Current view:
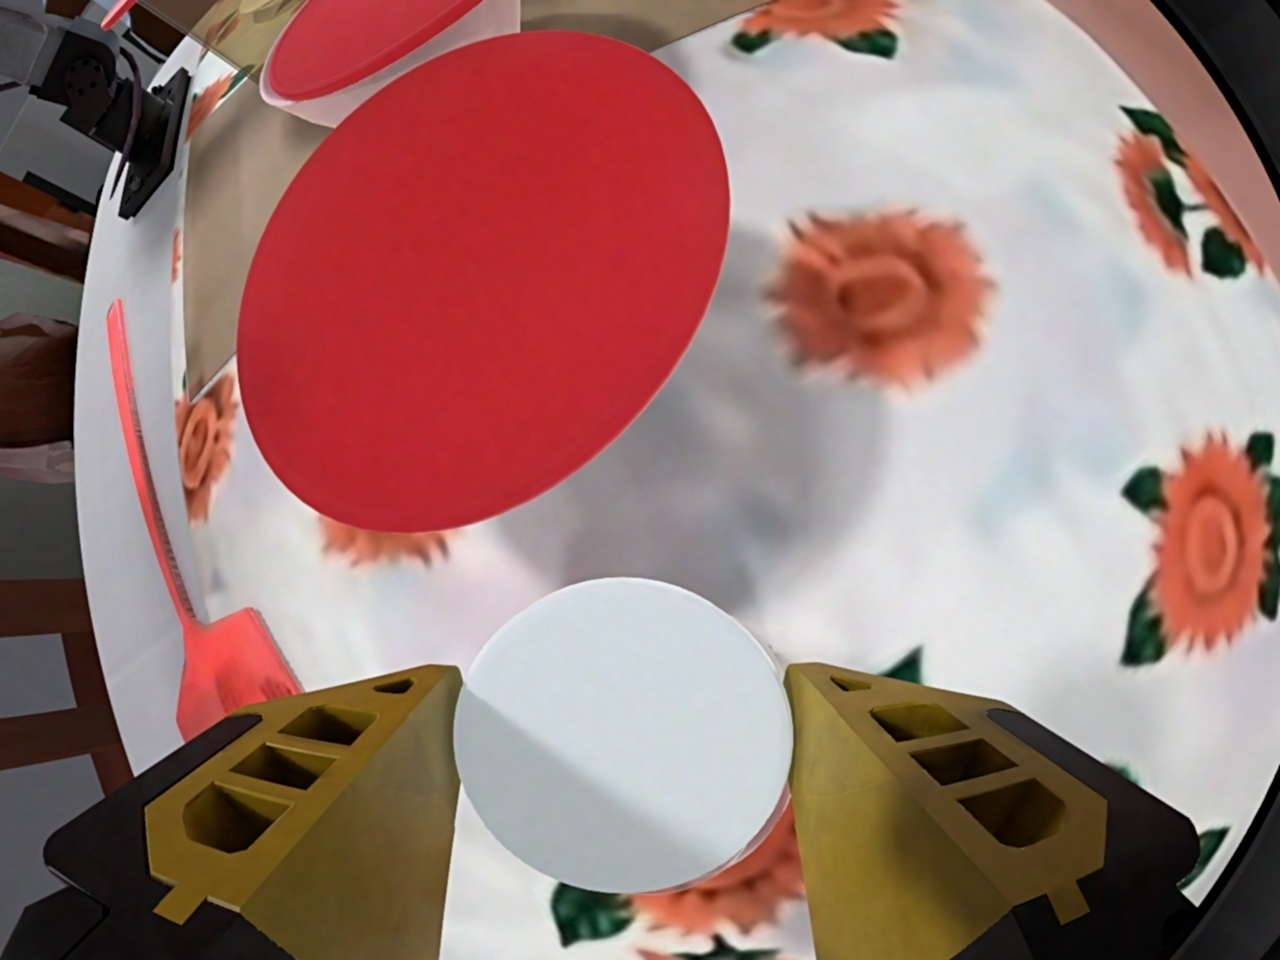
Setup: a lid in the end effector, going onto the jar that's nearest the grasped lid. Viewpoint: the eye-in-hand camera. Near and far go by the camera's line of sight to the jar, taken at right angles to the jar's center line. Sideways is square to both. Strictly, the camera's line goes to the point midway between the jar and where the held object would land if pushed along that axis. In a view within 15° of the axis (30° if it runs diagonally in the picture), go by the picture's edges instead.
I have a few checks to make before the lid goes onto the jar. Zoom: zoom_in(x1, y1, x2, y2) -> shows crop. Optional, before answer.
zoom_in(140, 190, 910, 960)
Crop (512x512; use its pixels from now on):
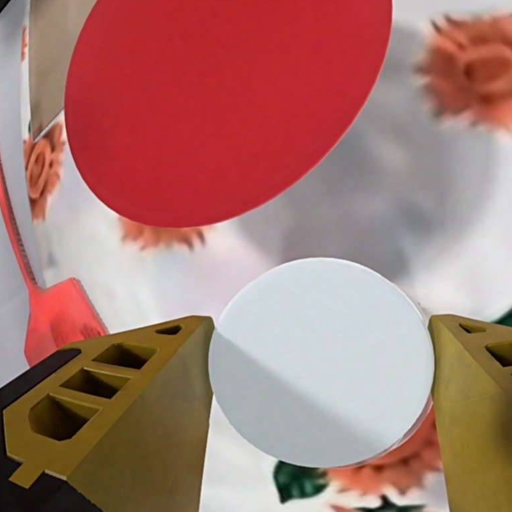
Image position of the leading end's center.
[321, 361]
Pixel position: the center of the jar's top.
[325, 402]
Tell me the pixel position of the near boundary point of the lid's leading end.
[376, 272]
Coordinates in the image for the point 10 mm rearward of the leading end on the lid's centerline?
[321, 373]
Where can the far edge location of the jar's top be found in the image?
[284, 454]
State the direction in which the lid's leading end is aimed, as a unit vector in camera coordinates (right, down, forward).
[-0.03, 0.14, 0.99]
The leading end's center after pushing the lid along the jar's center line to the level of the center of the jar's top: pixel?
[328, 353]
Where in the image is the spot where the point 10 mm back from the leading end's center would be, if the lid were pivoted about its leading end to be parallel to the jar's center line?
[310, 373]
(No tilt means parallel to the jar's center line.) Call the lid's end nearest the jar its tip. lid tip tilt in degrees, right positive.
-12.0
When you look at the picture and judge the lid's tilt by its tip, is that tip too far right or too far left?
The tip is too far left.
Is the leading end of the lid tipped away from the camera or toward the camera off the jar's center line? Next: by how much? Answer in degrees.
away, 9.1°
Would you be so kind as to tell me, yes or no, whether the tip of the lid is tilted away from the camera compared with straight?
Yes
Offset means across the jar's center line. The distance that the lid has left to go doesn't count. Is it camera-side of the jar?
Yes.
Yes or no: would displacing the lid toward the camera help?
No
